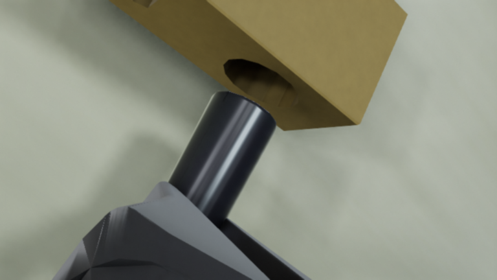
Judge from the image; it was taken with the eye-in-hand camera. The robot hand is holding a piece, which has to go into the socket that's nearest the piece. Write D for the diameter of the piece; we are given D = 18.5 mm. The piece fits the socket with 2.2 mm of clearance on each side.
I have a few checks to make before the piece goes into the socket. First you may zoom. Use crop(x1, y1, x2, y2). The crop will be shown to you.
crop(110, 0, 380, 270)
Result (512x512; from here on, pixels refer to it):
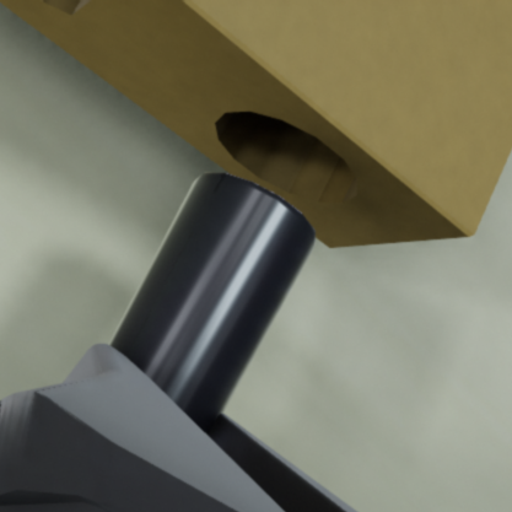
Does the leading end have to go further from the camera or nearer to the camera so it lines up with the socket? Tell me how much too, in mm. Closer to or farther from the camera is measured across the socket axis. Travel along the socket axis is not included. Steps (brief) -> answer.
Leading end at (256, 209), socket at (285, 159)
Gap along the axis ≈ 10.9 mm
Pushed straight in, it lands at (291, 143)
Its miss has a component of 16.7 px nearer to the camera
Scale that way ≈ 2.86 px/mm
Offset = 16.7 / 2.86 = 5.8 mm
So: further, 5.8 mm
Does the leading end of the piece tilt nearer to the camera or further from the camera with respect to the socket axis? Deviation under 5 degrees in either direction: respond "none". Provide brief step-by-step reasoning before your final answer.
If it were straight, the piece would be seen about 70° from end-on
It's seen about 71° from end-on
Its tail end leans 71 - 70 = 1° further from the camera, so its leading end points nearer to the camera
So: none
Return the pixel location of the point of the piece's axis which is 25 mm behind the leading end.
(169, 372)
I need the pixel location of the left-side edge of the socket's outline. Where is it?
(215, 122)
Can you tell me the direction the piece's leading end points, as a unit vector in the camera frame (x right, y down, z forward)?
[0.45, -0.85, 0.28]
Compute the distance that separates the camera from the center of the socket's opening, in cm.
13.8 cm
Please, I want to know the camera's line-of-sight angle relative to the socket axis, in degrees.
67 degrees
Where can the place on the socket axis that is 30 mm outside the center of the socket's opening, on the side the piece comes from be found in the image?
(191, 341)
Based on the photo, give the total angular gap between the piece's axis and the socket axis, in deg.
1 degree
